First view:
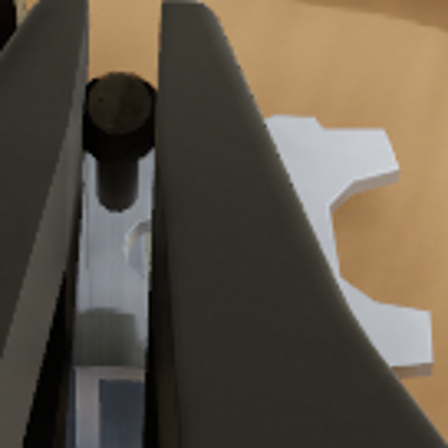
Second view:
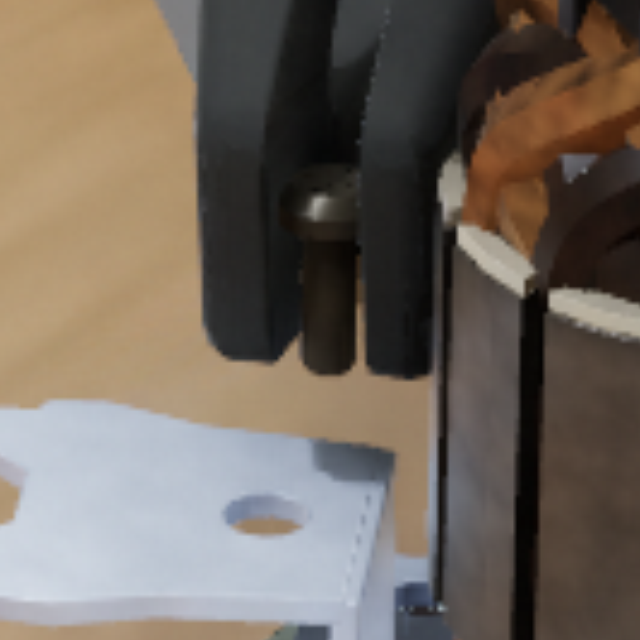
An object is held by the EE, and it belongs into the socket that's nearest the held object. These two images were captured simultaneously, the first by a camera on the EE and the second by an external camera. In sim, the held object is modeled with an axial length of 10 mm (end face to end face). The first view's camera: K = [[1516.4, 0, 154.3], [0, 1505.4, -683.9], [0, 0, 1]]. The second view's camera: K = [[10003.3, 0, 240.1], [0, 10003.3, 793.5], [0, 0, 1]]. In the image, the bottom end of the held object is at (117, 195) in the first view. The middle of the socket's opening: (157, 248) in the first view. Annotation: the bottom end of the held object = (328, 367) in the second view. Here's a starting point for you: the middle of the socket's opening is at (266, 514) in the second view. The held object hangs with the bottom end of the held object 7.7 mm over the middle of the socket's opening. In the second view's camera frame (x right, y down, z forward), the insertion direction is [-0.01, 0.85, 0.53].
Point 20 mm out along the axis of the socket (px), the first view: (159, 42)
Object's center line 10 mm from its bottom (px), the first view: (119, 102)
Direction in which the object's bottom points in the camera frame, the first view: [-0.02, 0.87, 0.50]
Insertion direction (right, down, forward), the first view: [-0.01, 0.91, 0.42]
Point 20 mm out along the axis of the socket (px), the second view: (272, 154)
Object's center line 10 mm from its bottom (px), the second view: (331, 178)
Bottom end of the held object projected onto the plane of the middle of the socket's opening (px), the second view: (325, 503)
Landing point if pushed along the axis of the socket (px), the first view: (117, 270)
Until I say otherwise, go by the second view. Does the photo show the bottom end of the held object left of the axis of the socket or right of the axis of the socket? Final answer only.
Right
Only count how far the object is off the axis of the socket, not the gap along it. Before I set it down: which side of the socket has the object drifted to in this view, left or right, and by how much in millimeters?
Right, 2.9 millimeters
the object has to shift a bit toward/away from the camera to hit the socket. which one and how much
toward, 1.1 mm
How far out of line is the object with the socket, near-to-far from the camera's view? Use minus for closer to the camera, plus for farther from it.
+1.1 mm
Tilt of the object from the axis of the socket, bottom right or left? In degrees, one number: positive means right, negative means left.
0
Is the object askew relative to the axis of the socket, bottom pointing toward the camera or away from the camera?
Toward
